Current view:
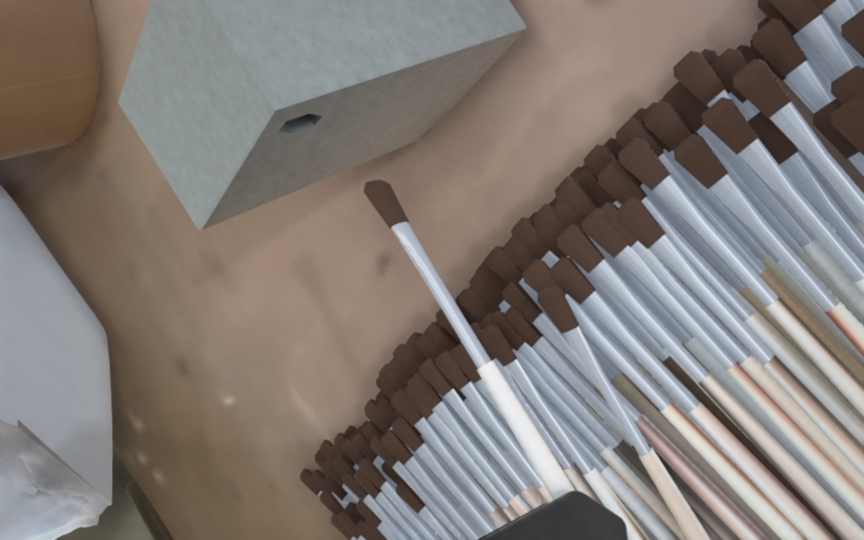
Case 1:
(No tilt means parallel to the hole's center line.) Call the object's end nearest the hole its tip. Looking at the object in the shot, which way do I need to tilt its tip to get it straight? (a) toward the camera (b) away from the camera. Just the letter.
a

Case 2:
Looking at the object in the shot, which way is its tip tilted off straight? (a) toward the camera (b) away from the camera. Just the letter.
b

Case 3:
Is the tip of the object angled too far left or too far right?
Too far right

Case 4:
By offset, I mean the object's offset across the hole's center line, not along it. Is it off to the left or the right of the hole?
right

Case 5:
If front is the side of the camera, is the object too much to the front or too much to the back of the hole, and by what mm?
Too much to the back, 6.7 mm.

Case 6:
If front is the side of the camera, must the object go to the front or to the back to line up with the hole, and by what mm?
To the front, 6.7 mm.
